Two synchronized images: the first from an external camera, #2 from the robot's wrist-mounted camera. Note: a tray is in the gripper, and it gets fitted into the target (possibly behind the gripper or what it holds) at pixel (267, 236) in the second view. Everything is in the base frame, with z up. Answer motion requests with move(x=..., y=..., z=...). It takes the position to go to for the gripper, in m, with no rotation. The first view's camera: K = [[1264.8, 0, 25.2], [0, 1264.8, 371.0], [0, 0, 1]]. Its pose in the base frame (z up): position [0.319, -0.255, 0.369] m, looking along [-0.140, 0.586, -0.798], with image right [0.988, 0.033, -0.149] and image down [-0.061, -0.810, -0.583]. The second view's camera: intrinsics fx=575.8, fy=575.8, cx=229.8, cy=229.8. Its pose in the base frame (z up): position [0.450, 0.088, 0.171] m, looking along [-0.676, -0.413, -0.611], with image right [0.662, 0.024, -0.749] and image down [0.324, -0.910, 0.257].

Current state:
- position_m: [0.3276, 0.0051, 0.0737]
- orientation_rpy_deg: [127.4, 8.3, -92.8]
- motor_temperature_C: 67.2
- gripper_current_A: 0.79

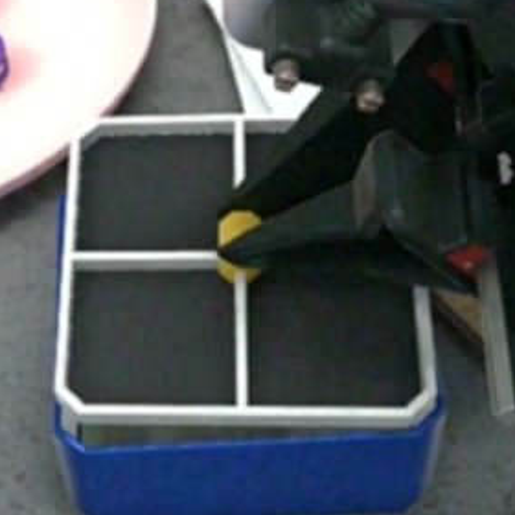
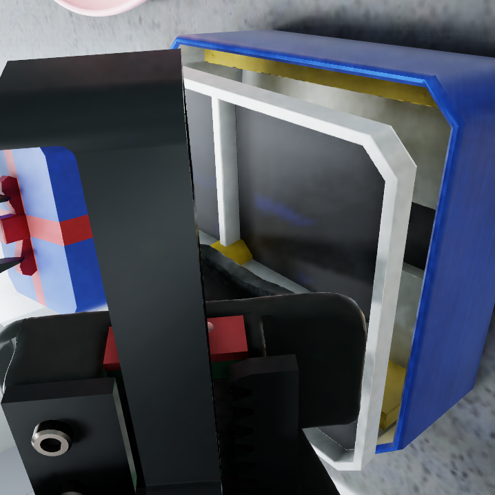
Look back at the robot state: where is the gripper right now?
[0.3276, 0.0051, 0.0737]
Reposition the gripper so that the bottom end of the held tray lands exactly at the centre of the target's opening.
move(x=0.3258, y=0.0059, z=0.0619)
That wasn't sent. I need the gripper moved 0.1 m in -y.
move(x=0.3276, y=-0.0949, z=0.0737)
